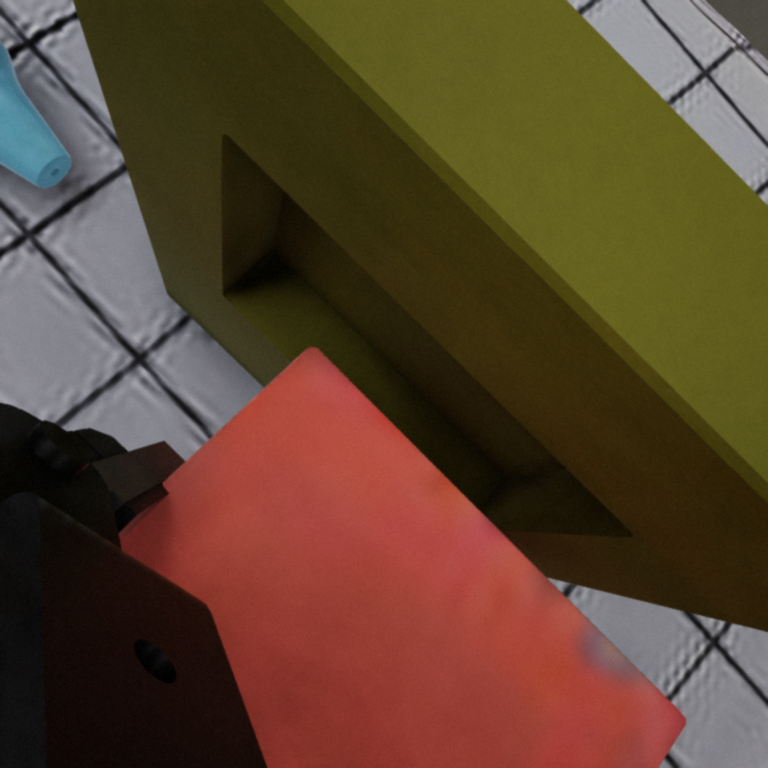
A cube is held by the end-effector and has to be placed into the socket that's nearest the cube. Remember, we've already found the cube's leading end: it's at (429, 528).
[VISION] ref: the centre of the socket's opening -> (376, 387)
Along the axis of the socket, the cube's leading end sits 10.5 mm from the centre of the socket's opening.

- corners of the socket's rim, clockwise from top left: (214, 122), (649, 550), (462, 527), (223, 295)
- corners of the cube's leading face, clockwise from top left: (311, 332), (705, 732), (492, 635), (267, 409)
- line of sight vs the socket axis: 75°
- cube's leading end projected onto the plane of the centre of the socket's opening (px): (467, 484)

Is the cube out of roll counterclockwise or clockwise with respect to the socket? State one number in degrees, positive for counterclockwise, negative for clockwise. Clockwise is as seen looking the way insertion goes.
-1

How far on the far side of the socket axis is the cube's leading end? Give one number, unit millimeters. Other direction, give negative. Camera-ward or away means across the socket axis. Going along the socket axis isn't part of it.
8

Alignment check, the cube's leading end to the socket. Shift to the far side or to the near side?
near side

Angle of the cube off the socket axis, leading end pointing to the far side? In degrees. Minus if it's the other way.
2

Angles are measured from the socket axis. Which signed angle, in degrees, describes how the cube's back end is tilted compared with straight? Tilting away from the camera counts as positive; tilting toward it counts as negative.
-2°

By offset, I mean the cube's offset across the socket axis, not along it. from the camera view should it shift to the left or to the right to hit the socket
to the left

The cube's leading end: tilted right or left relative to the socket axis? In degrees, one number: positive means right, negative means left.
1

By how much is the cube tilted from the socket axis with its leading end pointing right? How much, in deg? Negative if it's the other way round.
1

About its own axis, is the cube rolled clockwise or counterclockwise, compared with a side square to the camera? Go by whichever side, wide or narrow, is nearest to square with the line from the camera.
clockwise
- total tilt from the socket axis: 2°
